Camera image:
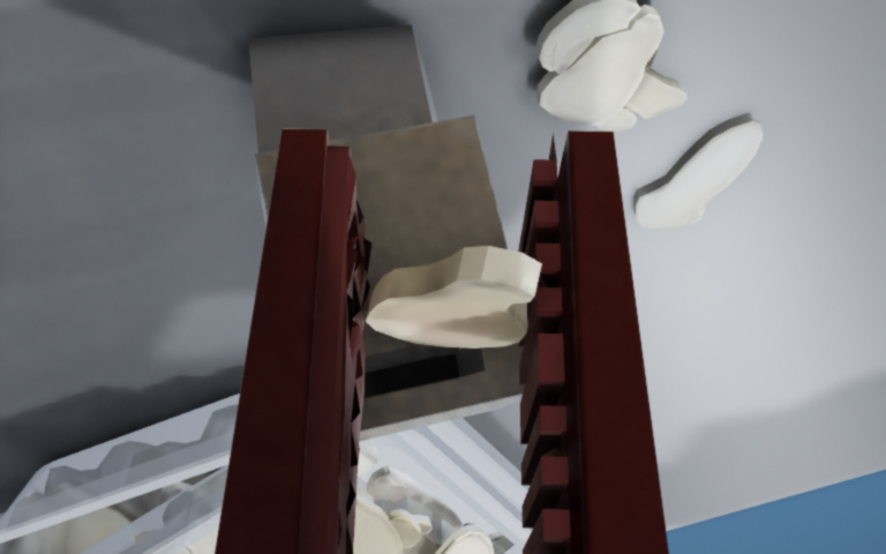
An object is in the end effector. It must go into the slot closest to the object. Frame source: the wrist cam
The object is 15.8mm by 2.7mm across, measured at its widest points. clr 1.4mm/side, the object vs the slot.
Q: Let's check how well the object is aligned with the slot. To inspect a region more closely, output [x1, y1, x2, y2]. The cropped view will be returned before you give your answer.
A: [300, 170, 570, 440]
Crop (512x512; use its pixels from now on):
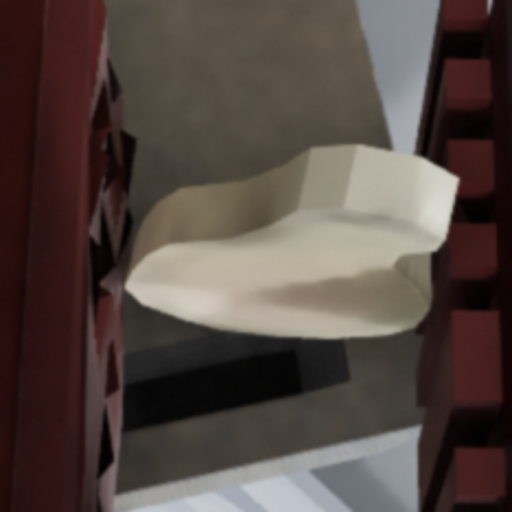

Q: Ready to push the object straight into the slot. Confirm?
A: Not yet. Turn the object 19 degrees counterclockwise, as seen from its rear end. Then slide it straight in.

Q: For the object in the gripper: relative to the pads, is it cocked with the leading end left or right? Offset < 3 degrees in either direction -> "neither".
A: left

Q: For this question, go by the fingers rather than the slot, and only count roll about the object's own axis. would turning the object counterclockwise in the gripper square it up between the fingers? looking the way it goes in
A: yes

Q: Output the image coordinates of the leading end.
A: [261, 312]

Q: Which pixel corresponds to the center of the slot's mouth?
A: [219, 371]

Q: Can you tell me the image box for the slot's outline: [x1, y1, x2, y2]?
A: [80, 306, 355, 439]

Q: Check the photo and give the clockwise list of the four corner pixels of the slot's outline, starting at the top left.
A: [80, 362], [337, 306], [355, 381], [97, 439]

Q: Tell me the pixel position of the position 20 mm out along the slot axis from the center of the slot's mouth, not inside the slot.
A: [254, 331]

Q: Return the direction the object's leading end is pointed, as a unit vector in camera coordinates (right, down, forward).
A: [-0.12, 0.21, 0.97]

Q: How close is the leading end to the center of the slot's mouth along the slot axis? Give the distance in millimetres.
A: Hard to tell when looking along the axis: probably 15 to 29 mm. A look from the side would settle it.

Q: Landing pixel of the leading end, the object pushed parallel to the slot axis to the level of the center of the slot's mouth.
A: [214, 367]

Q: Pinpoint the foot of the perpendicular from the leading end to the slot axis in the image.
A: [266, 317]
